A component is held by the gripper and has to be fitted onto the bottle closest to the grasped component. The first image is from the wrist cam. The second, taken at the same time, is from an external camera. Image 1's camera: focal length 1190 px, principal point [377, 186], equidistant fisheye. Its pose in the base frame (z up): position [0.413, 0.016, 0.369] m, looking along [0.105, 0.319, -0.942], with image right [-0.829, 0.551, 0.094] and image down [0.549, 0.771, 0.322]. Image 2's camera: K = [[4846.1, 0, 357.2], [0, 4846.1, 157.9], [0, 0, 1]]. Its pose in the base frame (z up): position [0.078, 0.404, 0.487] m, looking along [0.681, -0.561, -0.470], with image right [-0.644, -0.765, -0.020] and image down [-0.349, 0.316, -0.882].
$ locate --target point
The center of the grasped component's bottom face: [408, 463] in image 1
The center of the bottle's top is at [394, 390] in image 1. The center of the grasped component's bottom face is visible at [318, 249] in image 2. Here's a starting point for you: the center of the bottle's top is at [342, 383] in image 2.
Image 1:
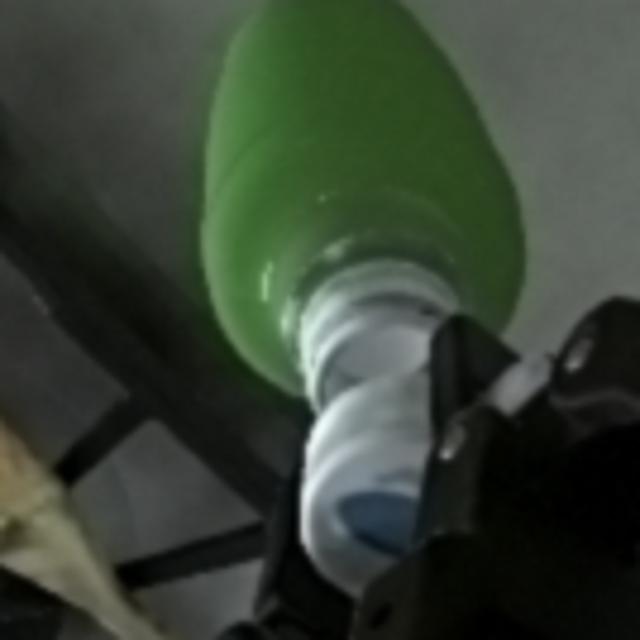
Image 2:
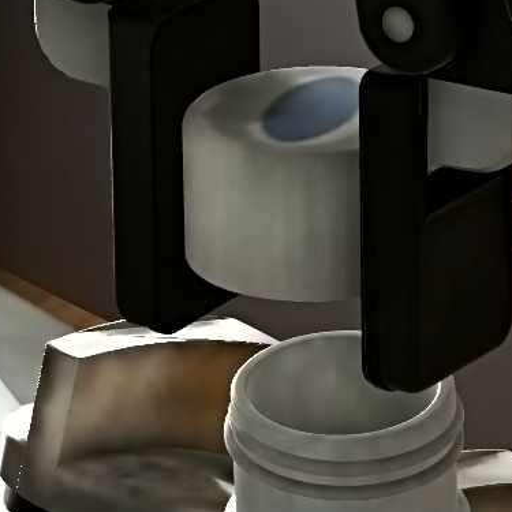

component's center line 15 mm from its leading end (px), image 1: [409, 521]
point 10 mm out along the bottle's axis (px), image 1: [401, 422]
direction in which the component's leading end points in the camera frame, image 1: [0.02, -0.32, 0.95]
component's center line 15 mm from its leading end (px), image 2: [314, 125]
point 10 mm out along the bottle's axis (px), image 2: [340, 307]
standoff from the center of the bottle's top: 17.9 mm
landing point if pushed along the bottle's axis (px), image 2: [322, 386]
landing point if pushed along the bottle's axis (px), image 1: [395, 403]
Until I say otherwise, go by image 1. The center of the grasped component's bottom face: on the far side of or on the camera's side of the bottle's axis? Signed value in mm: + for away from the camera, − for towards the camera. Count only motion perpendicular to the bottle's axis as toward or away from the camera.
2.4
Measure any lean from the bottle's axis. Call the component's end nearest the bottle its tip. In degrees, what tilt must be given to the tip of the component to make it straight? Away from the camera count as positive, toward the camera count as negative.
-2°
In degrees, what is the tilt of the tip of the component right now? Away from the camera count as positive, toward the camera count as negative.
+2°
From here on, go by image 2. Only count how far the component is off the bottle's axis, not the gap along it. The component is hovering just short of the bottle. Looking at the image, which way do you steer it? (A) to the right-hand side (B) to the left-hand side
A
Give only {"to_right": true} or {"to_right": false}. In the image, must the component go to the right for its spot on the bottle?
{"to_right": true}
